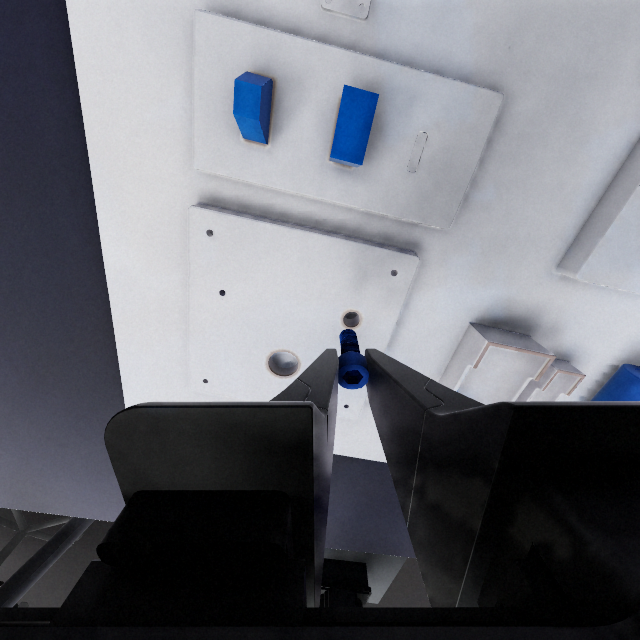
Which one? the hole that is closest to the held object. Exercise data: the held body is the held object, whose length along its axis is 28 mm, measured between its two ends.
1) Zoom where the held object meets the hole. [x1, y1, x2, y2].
[290, 260, 400, 370]
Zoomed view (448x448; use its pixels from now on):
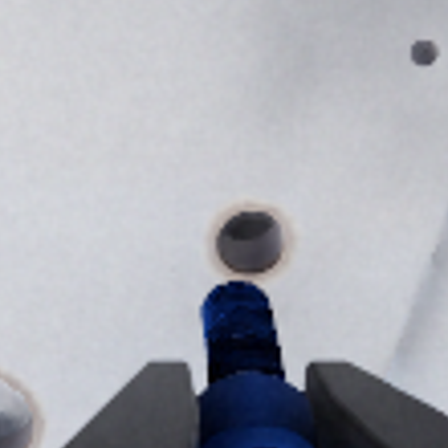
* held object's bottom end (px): (235, 308)
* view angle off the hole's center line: 27 degrees
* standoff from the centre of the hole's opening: 22.7 mm
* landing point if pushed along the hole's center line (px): (224, 219)
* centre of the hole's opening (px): (250, 243)
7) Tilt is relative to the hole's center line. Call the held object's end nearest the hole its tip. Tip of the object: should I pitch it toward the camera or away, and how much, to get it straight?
Away, 3°
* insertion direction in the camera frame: [0.02, -0.46, 0.89]
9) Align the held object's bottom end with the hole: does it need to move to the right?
yes
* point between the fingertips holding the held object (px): (232, 412)
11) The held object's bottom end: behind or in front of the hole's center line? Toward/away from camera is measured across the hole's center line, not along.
in front
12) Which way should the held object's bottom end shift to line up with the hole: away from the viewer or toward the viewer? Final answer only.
away
